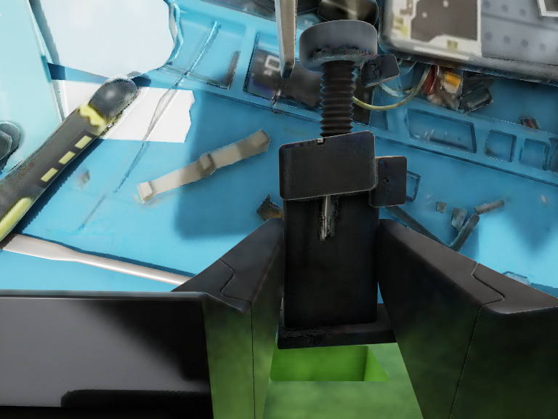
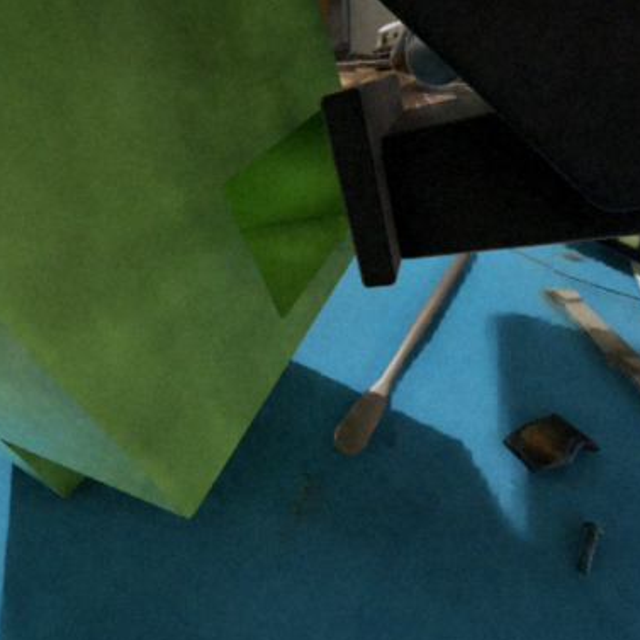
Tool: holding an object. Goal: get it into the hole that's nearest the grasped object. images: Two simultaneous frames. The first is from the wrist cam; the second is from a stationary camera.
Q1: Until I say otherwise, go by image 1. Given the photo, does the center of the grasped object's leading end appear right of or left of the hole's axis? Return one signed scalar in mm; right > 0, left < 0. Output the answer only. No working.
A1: +2
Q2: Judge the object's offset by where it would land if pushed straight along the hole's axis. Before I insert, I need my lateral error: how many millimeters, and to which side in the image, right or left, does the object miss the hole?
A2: 2 mm, right
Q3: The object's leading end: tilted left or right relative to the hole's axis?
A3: right
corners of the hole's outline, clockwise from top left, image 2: (215, 178), (330, 103), (360, 212), (282, 321)
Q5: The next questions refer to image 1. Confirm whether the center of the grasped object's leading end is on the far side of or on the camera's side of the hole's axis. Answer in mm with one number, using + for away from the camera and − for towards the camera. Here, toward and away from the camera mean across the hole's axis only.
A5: -3
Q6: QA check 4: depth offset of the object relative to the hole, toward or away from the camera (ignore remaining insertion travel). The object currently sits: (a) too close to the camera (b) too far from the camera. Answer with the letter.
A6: a
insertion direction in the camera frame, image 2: [-0.85, 0.02, 0.53]
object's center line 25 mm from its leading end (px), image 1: (334, 245)
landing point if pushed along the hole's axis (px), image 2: (297, 180)
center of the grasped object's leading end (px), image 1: (336, 330)
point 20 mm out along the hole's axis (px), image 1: (332, 298)
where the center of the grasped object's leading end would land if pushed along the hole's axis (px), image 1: (331, 368)
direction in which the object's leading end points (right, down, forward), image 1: [0.05, 0.99, 0.14]
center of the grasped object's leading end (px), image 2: (370, 164)
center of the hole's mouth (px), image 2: (308, 199)
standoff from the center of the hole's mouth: 12 mm
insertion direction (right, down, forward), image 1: [-0.10, 0.98, 0.15]
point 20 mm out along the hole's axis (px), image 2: (441, 175)
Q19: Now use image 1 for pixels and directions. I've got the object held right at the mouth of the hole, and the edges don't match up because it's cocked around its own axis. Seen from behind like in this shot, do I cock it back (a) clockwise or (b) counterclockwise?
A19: b
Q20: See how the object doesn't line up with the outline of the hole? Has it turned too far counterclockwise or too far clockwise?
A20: clockwise
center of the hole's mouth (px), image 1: (324, 361)
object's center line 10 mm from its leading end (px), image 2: (450, 145)
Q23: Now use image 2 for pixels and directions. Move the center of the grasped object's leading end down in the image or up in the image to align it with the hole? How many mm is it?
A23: 3 mm down
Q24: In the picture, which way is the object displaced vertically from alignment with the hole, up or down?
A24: Up
